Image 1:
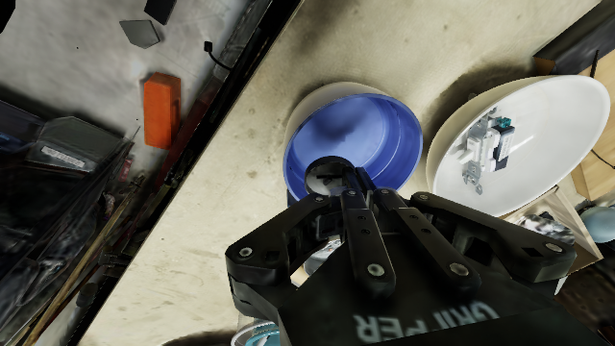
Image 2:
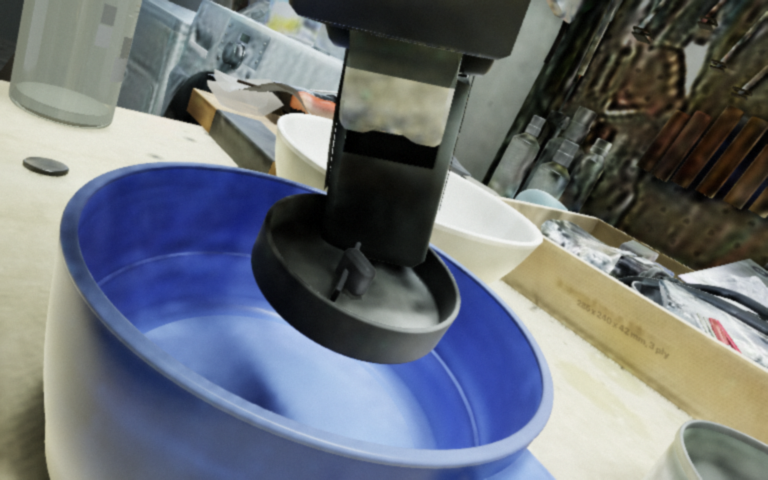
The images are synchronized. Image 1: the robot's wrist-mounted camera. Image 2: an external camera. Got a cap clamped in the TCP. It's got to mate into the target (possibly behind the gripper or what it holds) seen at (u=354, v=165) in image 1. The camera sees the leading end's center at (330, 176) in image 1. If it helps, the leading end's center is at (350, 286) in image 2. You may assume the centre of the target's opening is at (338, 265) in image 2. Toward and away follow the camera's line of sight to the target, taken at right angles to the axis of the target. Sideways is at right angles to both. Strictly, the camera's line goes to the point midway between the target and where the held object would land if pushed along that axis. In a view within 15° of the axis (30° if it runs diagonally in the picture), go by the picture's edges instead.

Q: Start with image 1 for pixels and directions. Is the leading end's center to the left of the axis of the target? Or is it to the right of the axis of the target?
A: left
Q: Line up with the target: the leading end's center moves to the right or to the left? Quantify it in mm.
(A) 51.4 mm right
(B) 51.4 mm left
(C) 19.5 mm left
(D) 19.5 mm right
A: D
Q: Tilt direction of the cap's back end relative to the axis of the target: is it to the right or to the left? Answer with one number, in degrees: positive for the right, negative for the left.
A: -9
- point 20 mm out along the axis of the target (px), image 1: (363, 181)
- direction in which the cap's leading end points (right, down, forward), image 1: [-0.01, -0.64, 0.77]
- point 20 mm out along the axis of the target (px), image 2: (373, 188)
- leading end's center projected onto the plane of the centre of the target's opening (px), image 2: (338, 310)
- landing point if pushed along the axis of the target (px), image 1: (328, 171)
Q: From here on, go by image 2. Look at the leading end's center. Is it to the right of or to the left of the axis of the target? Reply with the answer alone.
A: right
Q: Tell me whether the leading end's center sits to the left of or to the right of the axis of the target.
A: right
